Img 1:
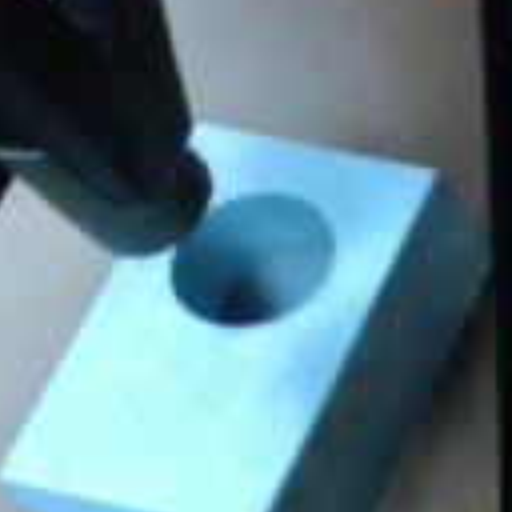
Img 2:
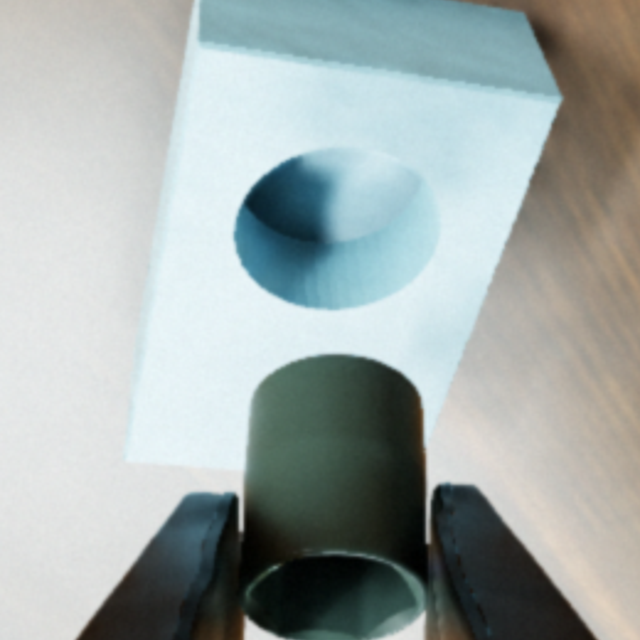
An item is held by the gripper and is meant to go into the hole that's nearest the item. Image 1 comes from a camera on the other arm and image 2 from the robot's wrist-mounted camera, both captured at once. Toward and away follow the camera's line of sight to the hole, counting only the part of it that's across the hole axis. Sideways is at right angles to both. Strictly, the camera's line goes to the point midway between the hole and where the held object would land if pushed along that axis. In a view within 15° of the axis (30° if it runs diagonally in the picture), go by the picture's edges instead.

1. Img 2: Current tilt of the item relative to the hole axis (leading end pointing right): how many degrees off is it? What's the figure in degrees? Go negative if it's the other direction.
+5
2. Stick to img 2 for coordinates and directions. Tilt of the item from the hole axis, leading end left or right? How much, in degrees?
Right, 5 deg
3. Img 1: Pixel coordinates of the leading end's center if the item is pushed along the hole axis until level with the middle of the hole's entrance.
[230, 297]
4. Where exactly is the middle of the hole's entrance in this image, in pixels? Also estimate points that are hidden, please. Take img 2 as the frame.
[338, 232]
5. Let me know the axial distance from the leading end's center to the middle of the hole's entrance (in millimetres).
17.8 mm
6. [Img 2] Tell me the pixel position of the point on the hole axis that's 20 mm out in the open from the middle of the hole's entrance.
[356, 375]
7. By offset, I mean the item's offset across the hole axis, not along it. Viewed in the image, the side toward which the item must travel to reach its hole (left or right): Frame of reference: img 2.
Right
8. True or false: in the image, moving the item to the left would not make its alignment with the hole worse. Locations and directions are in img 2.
False
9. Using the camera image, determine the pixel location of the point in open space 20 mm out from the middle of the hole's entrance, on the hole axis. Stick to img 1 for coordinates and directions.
[166, 148]
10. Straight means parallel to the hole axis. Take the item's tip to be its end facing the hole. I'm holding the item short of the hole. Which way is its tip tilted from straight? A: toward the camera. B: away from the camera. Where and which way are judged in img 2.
A
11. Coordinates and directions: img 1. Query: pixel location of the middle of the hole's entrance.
[253, 258]
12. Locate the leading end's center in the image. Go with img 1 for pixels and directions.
[151, 202]
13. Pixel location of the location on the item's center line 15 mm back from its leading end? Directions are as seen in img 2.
[334, 554]
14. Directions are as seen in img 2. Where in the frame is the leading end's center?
[336, 405]
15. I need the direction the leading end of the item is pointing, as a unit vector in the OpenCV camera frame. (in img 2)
[-0.02, -0.64, 0.77]
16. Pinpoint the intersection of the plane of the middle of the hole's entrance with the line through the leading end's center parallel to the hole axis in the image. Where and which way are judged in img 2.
[323, 278]
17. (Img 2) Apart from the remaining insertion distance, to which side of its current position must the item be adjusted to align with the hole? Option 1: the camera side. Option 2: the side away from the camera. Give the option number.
1
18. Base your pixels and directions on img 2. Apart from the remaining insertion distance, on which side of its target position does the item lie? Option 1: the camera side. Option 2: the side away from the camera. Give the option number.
2
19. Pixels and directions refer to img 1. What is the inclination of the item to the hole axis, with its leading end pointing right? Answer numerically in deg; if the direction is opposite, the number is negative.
+7
